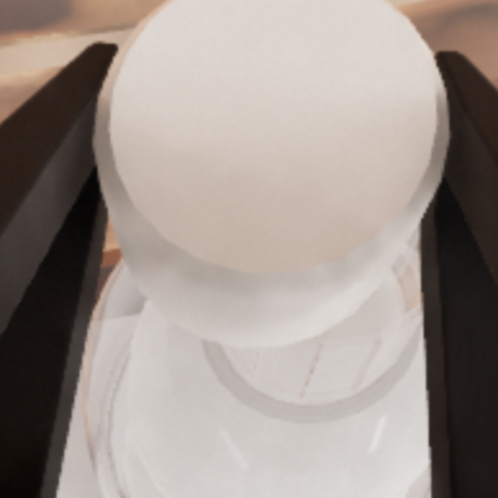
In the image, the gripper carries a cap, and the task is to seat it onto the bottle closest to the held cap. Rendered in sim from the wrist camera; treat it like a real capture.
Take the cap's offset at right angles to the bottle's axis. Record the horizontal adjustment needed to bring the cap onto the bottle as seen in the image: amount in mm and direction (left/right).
10.4 mm right
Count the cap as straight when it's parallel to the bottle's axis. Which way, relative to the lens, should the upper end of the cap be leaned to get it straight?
Away from the lens
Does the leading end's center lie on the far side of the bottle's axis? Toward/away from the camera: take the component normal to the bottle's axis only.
no
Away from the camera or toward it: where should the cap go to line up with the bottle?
Away from it
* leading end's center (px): (262, 201)
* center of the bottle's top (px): (332, 245)
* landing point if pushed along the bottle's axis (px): (252, 260)
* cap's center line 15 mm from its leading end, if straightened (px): (271, 140)
